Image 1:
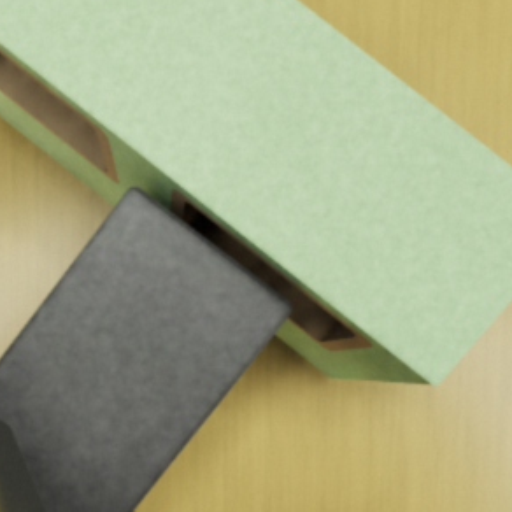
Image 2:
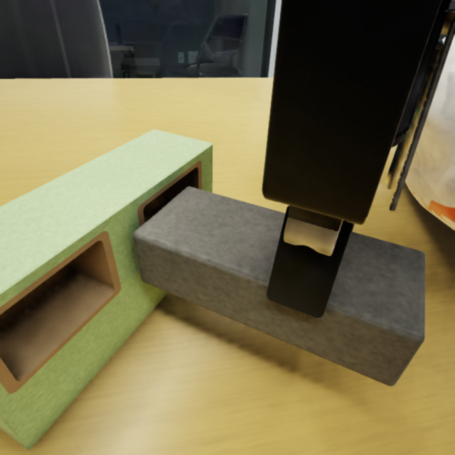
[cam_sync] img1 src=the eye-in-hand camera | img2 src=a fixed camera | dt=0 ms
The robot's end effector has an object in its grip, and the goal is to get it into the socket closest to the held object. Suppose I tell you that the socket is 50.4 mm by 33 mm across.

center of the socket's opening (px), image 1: (259, 278)
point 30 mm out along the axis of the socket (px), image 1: (185, 370)
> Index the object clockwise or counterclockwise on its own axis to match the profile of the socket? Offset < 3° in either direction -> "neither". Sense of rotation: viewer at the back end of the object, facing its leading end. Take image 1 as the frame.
neither
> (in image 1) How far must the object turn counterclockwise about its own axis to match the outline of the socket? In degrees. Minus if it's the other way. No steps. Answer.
0
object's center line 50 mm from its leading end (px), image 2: (251, 260)
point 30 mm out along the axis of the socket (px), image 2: (222, 226)
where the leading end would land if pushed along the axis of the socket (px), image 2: (160, 229)
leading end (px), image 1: (209, 255)
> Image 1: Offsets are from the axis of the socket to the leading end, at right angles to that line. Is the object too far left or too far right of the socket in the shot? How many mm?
Left, 13.9 mm
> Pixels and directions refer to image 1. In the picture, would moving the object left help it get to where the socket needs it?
No
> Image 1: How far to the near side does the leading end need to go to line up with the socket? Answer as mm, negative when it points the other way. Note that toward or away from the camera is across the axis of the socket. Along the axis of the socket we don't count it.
4.4
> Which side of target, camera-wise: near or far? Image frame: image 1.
Far.
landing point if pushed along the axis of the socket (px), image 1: (215, 247)
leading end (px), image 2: (164, 230)
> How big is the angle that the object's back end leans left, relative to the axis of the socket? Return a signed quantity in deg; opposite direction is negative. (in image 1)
-1
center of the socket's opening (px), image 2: (175, 210)
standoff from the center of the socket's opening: 2.5 mm
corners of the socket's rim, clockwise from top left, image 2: (142, 207), (198, 165), (199, 212), (150, 258)
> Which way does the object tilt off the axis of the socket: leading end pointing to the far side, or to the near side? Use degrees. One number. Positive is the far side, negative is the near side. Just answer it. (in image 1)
1
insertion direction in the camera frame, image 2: [-0.89, -0.30, 0.35]
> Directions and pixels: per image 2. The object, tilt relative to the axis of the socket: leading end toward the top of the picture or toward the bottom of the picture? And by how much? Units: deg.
down, 1°
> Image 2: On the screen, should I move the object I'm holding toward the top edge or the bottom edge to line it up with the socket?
top
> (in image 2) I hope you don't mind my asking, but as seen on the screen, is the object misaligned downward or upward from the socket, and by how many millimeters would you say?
Downward, 12.5 mm
